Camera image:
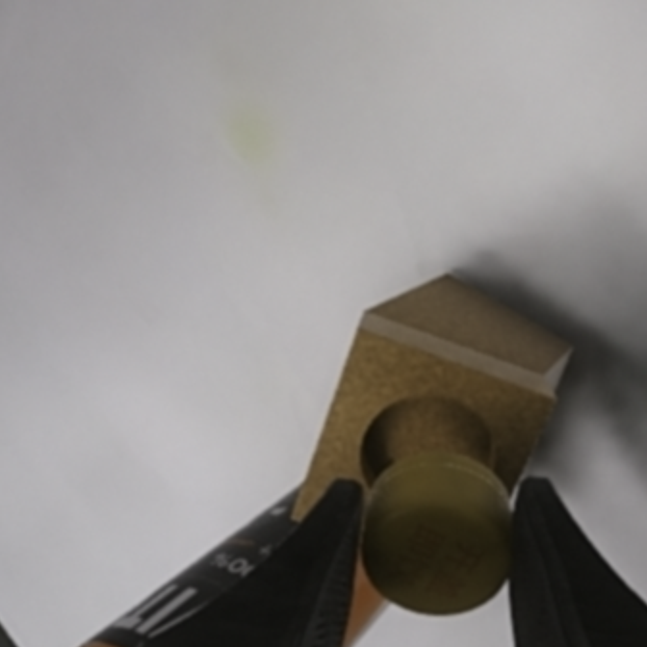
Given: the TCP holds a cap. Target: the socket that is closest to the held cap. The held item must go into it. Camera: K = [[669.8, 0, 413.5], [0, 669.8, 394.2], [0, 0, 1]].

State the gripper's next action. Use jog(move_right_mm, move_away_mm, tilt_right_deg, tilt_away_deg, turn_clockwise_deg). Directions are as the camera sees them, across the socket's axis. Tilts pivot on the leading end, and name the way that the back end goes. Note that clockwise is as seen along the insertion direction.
jog(-2.2, -0.2, 4, -9, 0)
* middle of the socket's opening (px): (427, 458)
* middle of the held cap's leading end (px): (438, 511)
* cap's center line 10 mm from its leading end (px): (437, 542)
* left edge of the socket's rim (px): (359, 460)
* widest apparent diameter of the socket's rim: 135 px
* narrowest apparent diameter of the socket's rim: 123 px
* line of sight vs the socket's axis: 24.2°
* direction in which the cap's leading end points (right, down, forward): [0.07, -0.47, 0.88]
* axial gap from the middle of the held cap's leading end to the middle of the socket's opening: 27.8 mm
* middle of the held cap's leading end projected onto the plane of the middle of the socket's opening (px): (436, 458)
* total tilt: 10.0°
